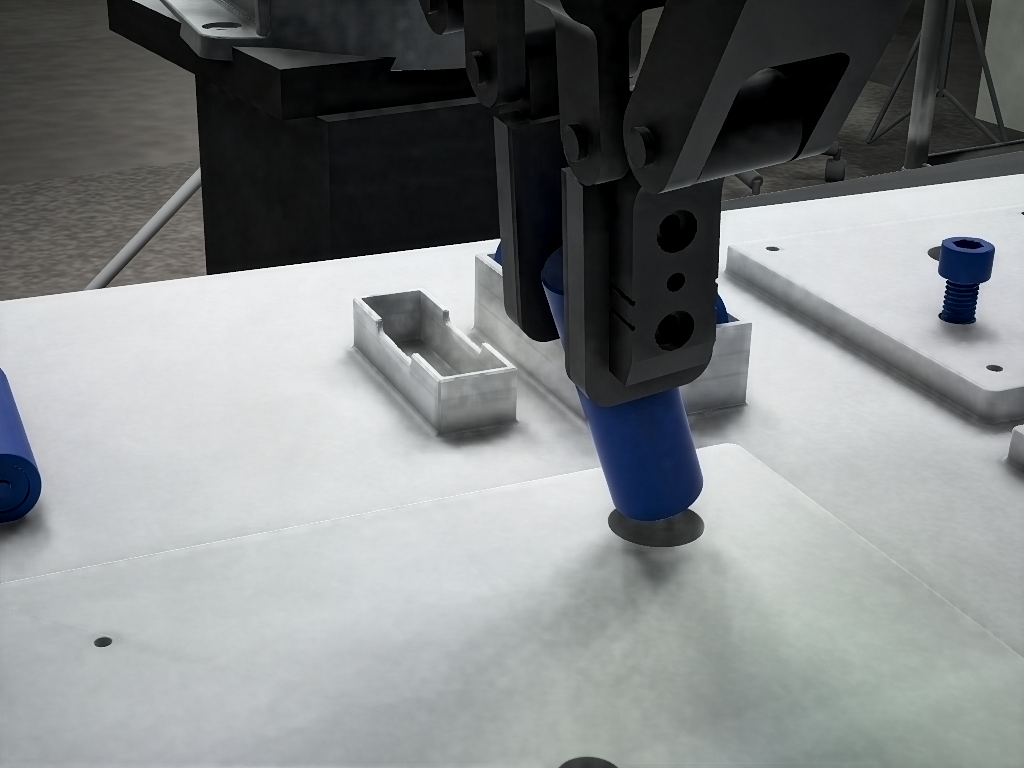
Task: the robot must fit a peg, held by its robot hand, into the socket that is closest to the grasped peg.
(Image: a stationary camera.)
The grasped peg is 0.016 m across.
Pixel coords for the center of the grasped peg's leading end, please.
(657, 489)
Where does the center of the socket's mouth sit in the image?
(656, 522)
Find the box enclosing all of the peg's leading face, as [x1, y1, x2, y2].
[612, 457, 703, 523]
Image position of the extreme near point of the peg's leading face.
(659, 522)
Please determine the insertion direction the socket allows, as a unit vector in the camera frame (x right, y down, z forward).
[-0.02, 0.92, 0.40]
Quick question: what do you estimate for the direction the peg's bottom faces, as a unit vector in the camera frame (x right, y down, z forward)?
[0.27, 0.75, 0.60]
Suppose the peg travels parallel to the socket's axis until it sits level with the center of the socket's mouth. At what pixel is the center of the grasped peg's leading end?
(655, 531)
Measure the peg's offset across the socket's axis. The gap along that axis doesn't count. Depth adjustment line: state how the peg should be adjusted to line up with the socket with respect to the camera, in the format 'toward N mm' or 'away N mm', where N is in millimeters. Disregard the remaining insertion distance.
away 3 mm
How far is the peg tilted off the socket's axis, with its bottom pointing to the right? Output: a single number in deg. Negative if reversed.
15
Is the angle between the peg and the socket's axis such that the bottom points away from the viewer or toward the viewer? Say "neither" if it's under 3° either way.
away
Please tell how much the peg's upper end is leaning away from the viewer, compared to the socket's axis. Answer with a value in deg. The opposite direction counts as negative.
-17
